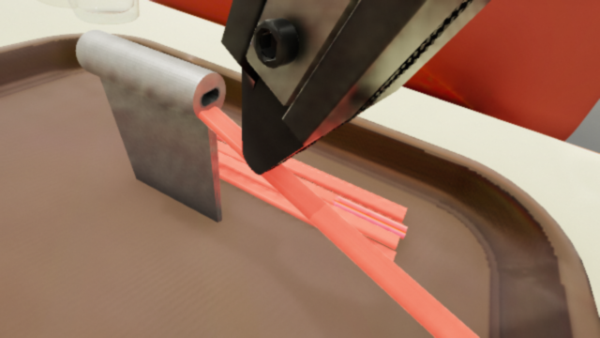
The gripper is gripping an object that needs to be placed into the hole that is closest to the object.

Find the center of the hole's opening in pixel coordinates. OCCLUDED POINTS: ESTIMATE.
[210, 97]
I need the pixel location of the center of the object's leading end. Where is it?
[208, 112]
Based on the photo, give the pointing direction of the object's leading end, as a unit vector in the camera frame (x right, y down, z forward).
[-0.71, -0.61, 0.34]
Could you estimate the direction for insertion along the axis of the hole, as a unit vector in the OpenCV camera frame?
[-0.88, -0.38, 0.27]
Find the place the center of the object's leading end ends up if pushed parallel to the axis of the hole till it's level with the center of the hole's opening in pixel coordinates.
[203, 110]
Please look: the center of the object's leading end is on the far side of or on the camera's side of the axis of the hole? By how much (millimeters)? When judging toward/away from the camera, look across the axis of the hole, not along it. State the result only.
camera's side, 0.7 mm
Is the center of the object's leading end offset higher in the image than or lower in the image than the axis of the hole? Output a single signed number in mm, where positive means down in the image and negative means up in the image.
4.3
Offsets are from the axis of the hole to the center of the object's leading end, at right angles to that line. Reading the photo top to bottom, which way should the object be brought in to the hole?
Toward the top
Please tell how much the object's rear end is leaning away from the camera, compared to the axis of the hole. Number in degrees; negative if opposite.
-6
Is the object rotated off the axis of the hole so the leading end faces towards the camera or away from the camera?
away
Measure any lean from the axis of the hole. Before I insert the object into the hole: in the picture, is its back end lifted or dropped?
Dropped
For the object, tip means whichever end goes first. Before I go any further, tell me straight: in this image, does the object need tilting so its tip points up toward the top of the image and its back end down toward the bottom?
No
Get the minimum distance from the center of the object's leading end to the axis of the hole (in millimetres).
4.3 mm
